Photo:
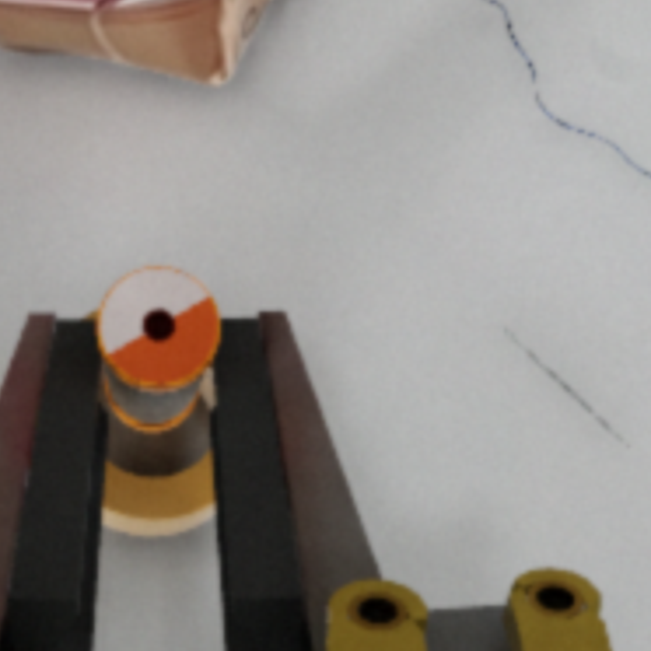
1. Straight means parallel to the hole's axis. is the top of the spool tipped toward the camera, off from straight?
yes
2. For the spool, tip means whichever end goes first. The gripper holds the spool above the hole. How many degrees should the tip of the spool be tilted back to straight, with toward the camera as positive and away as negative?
+7°
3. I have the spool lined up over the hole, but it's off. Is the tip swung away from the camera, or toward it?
Away from the camera.
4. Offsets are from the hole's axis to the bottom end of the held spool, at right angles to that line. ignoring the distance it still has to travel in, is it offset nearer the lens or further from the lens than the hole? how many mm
further from the lens, 2.7 mm
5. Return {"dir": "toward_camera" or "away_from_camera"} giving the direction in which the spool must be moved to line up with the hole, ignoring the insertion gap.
{"dir": "toward_camera"}
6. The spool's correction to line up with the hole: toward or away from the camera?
Toward
